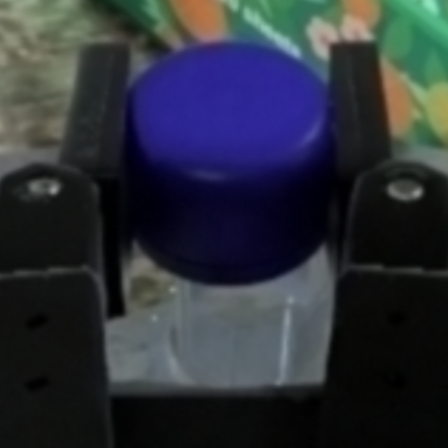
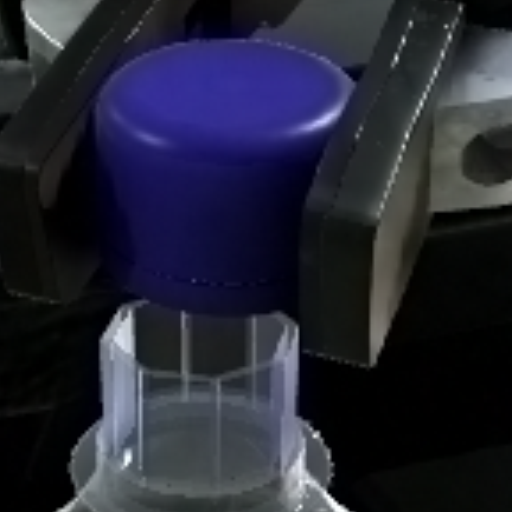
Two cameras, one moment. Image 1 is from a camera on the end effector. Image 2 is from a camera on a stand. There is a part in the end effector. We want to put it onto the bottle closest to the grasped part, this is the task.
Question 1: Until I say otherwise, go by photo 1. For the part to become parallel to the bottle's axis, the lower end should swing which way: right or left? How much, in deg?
Left, 3°
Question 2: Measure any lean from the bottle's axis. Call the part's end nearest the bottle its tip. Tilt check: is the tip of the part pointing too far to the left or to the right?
right
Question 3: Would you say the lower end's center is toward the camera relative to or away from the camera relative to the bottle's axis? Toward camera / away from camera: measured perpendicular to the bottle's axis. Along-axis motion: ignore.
Away
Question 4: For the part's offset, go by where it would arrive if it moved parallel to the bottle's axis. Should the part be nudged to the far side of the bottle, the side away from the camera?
No
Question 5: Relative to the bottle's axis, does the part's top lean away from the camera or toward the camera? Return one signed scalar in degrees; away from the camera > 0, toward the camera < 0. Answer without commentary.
5
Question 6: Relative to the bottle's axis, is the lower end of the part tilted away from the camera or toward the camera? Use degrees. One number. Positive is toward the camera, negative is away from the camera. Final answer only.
5
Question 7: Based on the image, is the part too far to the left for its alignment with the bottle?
Yes
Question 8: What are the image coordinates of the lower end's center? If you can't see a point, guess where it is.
(230, 209)
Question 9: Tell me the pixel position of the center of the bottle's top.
(253, 272)
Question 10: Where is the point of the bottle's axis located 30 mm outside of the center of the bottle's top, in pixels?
(262, 133)
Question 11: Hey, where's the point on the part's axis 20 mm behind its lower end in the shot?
(227, 102)
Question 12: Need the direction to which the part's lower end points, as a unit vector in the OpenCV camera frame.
[0.01, 0.71, 0.70]
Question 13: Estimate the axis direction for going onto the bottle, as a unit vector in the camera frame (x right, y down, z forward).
[-0.05, 0.65, 0.76]
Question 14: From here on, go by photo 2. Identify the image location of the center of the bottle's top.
(200, 332)
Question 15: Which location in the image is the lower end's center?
(226, 247)
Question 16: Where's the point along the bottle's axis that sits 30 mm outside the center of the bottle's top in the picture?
(200, 95)
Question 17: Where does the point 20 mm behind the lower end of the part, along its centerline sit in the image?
(231, 87)
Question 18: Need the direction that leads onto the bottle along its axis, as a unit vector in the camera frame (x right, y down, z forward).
[0.03, 0.87, 0.50]
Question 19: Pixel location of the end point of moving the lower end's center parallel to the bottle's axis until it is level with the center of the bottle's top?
(225, 343)
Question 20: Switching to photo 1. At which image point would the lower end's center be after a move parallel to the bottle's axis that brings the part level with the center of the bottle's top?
(228, 263)
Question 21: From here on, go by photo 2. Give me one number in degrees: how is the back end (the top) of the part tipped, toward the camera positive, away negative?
+5°
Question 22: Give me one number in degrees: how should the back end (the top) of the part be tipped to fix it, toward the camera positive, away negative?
-5°
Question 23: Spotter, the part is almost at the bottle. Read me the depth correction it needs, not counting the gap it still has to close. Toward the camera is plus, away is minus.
-2.7 mm
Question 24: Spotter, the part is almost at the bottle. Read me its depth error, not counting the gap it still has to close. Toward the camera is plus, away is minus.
+2.7 mm
